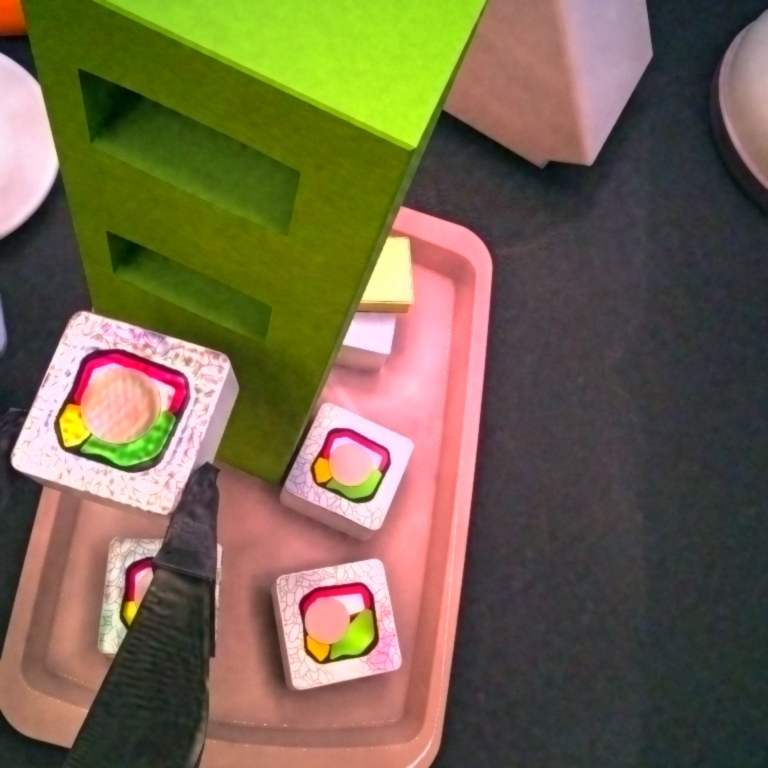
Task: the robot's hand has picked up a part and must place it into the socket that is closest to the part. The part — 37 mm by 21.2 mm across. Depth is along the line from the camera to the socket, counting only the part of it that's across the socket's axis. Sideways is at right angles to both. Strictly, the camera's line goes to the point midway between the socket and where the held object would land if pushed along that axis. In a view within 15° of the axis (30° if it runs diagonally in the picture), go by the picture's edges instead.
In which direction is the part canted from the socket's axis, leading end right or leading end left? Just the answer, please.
Left
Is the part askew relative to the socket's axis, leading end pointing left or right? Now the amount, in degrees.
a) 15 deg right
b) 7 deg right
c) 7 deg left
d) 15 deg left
c
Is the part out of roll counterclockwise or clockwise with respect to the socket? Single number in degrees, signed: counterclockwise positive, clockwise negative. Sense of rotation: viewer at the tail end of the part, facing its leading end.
+7
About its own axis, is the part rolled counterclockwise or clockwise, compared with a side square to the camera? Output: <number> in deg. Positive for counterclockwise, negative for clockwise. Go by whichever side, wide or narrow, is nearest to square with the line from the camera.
+16
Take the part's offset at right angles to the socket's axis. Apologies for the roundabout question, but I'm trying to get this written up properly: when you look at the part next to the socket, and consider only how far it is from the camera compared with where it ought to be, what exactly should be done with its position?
Move it closer to the camera
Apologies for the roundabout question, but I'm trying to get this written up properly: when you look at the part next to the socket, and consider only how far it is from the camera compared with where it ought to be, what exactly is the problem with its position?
It's too far from the camera
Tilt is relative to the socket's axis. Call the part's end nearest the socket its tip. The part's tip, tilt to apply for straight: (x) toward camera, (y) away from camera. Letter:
y
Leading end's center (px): (162, 345)
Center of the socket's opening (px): (189, 290)
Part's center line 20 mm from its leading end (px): (129, 426)
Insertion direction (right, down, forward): [0.37, -0.85, 0.37]
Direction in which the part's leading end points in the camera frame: [0.29, -0.91, 0.28]
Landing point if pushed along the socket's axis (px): (188, 297)
